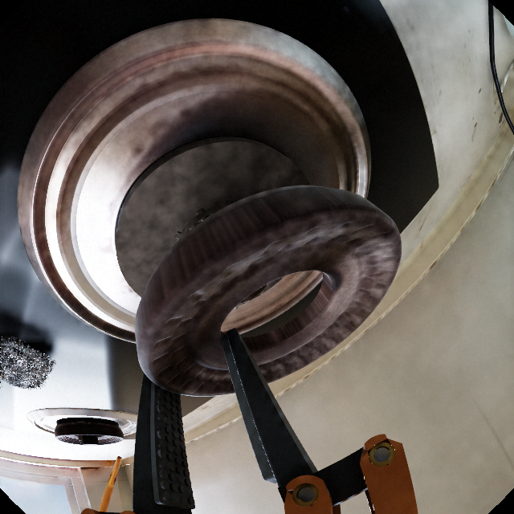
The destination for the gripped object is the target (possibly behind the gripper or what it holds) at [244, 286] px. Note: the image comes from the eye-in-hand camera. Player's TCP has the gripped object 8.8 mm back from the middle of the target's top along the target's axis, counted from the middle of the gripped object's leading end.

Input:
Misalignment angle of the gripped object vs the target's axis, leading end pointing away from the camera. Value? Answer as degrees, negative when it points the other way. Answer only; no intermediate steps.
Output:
+0.6
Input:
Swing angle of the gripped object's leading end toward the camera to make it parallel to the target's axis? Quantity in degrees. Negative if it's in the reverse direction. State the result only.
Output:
+0.6
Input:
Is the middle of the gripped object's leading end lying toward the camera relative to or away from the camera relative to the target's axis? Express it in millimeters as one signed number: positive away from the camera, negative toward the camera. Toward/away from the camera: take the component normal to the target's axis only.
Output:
+10
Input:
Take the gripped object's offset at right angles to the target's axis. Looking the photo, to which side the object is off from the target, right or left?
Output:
Right
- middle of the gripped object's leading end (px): (272, 303)
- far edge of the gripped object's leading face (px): (291, 342)
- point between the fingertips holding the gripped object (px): (198, 365)
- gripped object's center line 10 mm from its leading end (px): (282, 320)
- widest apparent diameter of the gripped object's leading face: 253 px
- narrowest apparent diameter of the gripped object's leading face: 151 px
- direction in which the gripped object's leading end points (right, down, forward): [-0.39, -0.63, 0.67]
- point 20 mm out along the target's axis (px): (262, 321)
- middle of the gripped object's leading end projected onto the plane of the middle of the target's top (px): (264, 289)
